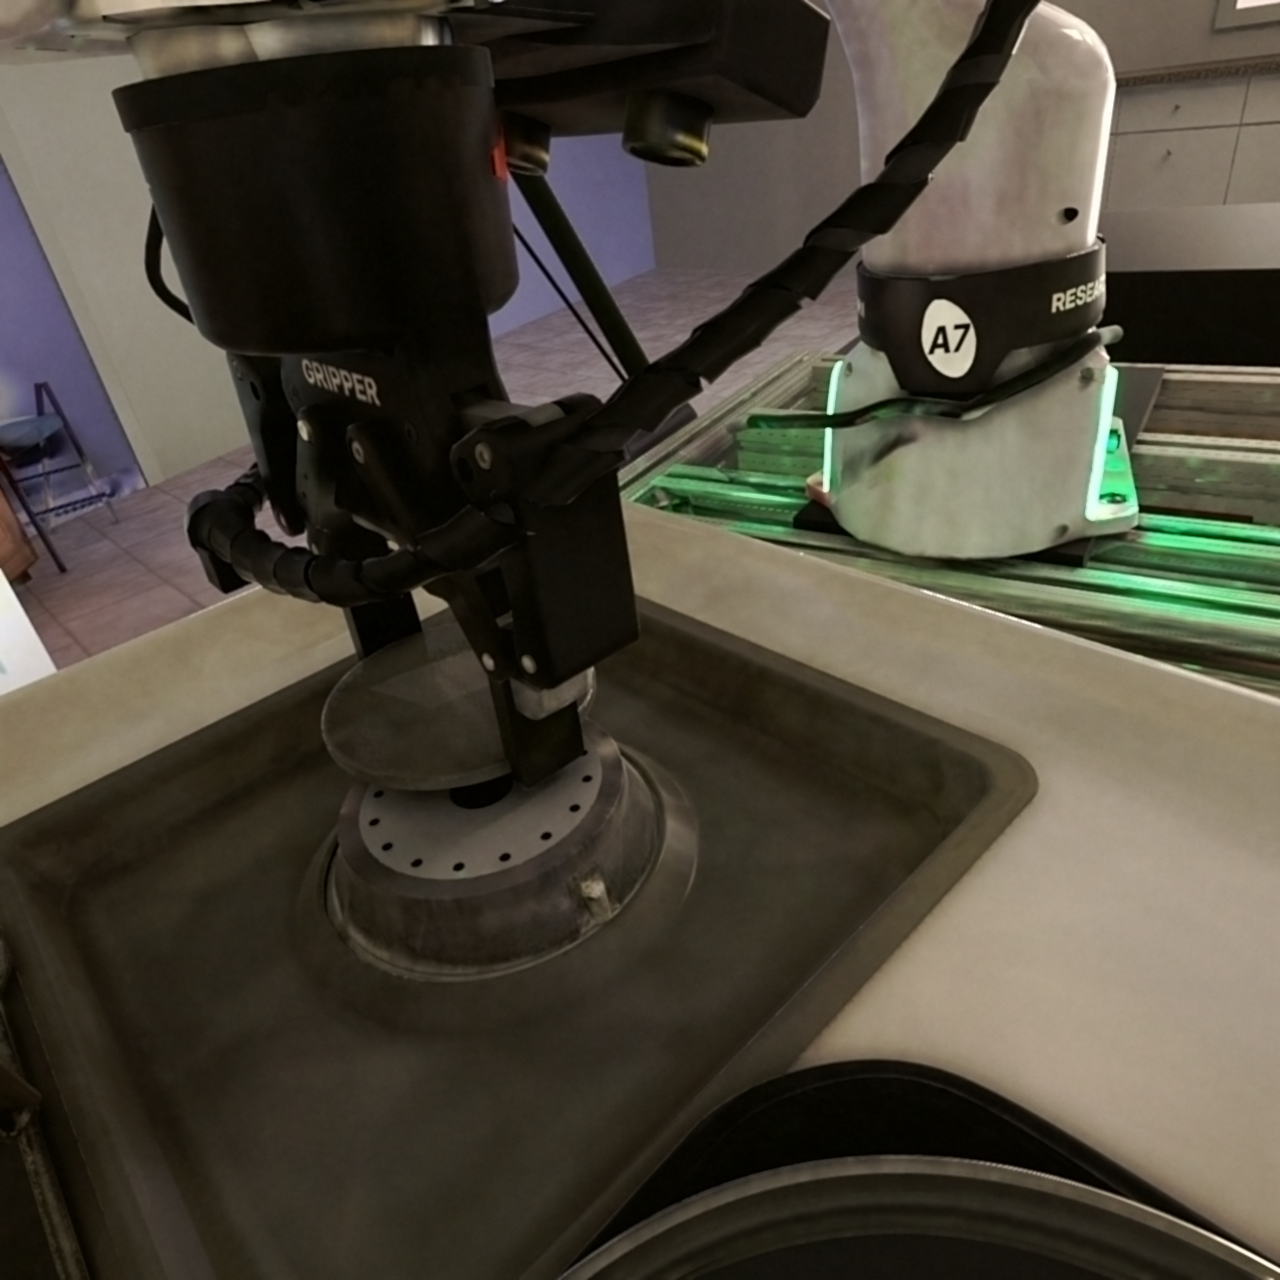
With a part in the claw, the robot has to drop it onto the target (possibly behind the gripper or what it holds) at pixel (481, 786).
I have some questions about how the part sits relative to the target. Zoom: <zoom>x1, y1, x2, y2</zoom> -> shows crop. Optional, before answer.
<zoom>230, 560, 640, 970</zoom>
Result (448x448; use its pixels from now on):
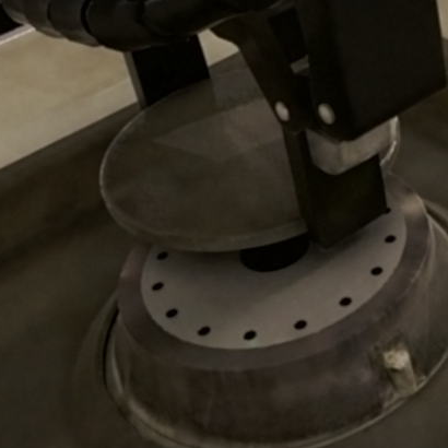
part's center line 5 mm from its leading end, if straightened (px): [250, 138]
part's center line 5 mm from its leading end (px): [250, 138]
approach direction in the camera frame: [0.13, 0.84, 0.52]
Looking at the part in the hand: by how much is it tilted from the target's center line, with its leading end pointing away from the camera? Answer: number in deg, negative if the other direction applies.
1
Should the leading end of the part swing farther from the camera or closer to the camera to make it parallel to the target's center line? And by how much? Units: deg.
1 degree closer
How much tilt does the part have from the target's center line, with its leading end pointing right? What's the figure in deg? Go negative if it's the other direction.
-2
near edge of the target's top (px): [300, 338]
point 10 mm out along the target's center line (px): [266, 217]
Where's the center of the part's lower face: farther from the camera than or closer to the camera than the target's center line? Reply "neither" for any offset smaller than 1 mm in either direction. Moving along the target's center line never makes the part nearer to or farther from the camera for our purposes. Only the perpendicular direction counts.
farther
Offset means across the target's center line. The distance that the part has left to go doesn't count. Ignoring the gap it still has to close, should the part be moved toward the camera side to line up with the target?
Yes
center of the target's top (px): [274, 247]
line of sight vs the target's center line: 52 degrees
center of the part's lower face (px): [254, 153]
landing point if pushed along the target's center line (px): [261, 178]
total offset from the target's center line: 31.8 mm
